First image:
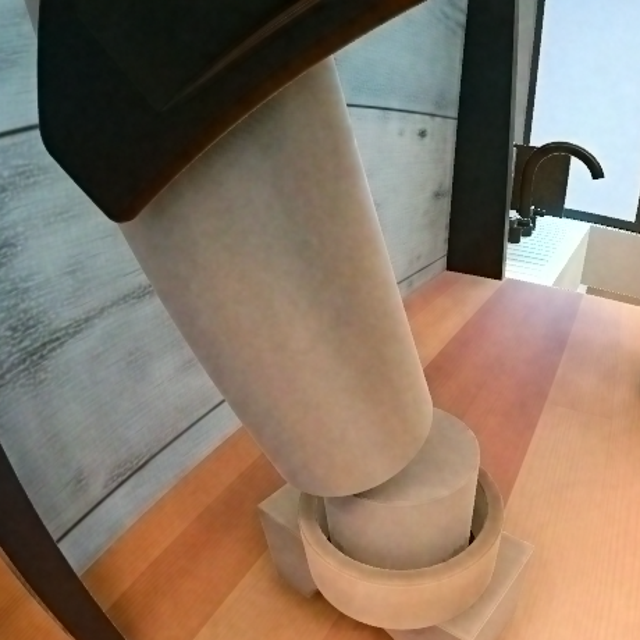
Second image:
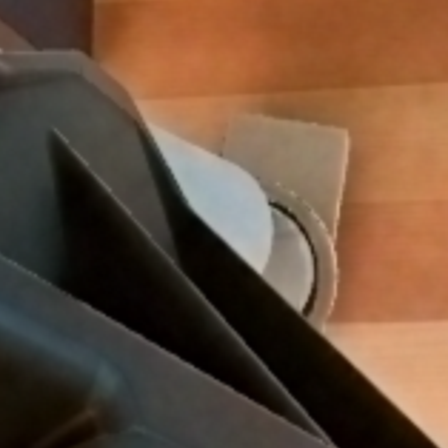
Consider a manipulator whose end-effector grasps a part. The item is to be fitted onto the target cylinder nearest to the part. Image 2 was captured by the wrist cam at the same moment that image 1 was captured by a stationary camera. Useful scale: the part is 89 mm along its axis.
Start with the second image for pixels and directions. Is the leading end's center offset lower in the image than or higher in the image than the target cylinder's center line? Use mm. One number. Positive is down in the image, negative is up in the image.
-6.9
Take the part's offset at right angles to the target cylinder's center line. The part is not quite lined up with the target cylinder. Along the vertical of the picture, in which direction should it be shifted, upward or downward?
Downward
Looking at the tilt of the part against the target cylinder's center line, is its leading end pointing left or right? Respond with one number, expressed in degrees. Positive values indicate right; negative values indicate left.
19
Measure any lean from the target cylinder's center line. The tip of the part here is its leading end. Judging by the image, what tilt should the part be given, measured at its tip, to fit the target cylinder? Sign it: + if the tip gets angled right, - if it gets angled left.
-19°
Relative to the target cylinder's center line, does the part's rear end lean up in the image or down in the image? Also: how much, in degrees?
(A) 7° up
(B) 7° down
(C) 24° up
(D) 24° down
A
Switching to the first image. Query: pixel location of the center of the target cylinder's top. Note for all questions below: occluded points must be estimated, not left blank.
(398,445)
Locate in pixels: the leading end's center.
(349,424)
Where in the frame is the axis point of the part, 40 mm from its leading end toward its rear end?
(248,206)
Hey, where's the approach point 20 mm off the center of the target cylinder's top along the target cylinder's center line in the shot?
(399,342)
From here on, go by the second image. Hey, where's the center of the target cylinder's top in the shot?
(233,271)
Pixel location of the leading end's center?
(205,234)
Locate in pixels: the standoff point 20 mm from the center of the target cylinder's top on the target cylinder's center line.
(218,274)
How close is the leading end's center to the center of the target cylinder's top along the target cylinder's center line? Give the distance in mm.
5.3 mm
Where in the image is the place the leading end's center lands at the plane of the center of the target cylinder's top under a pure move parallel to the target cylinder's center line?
(210,235)
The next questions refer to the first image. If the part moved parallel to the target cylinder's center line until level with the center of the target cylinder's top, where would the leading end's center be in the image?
(351,448)
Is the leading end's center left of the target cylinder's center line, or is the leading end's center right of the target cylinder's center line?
Left
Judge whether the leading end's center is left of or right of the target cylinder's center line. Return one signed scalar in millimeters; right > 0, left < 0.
-8.3
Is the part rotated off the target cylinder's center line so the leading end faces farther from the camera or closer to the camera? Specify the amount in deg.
Farther, 12°
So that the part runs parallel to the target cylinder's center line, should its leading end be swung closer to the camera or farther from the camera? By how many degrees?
Closer, 12°
